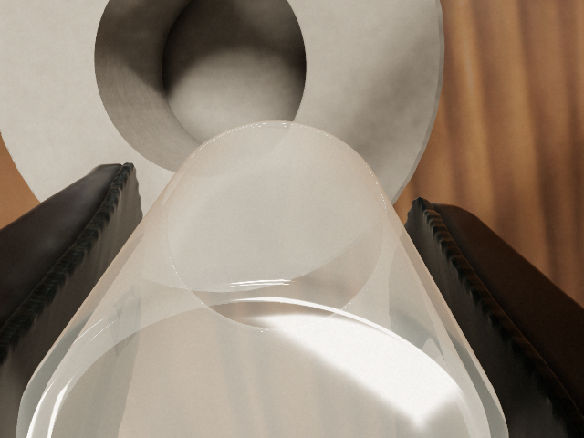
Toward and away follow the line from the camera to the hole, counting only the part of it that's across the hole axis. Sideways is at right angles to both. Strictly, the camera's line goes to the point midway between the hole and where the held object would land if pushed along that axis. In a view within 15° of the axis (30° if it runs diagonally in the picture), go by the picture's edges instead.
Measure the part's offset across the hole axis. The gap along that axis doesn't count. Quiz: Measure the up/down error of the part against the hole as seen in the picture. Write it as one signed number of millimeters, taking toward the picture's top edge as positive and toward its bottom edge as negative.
-24.5 mm
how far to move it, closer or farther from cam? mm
farther, 3.4 mm
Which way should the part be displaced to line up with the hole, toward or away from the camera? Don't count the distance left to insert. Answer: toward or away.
away
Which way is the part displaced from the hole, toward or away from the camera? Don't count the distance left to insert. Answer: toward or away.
toward
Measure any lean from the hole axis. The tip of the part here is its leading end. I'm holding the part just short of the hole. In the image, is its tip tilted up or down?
Up
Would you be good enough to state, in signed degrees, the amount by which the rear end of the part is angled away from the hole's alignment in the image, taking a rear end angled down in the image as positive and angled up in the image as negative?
+10°
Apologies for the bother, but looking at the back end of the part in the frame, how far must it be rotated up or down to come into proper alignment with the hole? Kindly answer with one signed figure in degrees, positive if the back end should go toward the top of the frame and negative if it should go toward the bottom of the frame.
+10°
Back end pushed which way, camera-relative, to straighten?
Away from the camera.
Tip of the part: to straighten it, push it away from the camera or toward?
Toward
